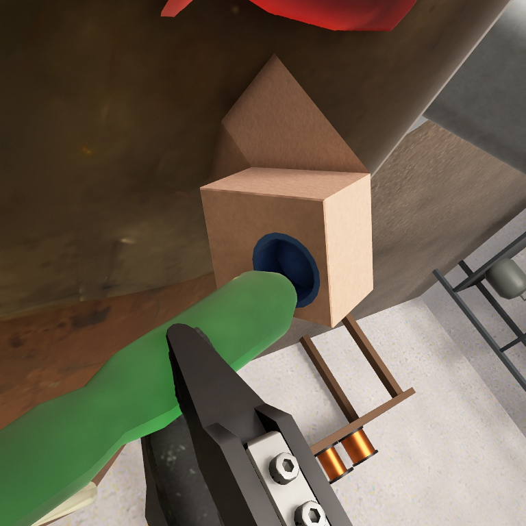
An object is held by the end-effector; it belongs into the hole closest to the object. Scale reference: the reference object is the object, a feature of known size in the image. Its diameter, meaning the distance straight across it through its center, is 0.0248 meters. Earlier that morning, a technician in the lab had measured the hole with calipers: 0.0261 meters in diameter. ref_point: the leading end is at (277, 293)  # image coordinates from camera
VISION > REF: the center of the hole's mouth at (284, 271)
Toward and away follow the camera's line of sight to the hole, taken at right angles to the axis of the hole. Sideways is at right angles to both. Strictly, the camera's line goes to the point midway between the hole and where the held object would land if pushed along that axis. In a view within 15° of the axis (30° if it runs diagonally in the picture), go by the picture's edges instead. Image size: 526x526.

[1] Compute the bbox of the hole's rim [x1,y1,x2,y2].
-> [257, 238, 314, 302]
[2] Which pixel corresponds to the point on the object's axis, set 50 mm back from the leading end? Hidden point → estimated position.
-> (179, 360)
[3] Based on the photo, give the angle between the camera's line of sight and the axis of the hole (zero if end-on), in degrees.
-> 44 degrees
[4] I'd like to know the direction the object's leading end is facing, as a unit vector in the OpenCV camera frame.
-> [0.56, -0.32, 0.76]
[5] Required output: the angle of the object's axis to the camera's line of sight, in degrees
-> 41 degrees
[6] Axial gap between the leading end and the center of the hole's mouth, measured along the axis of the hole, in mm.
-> 13.8 mm
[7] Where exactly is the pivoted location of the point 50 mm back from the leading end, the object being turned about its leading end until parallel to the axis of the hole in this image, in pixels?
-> (173, 370)
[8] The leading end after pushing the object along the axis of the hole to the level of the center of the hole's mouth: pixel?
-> (299, 277)
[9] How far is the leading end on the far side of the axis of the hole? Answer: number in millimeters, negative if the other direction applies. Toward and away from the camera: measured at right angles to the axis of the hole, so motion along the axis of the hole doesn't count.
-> -4.2
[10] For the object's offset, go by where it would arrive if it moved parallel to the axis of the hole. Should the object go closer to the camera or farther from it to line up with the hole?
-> Farther
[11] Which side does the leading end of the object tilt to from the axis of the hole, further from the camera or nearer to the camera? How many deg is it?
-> further, 6 degrees
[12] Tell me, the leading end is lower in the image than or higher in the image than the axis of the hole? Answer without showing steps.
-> lower
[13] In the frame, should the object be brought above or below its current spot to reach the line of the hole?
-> Above
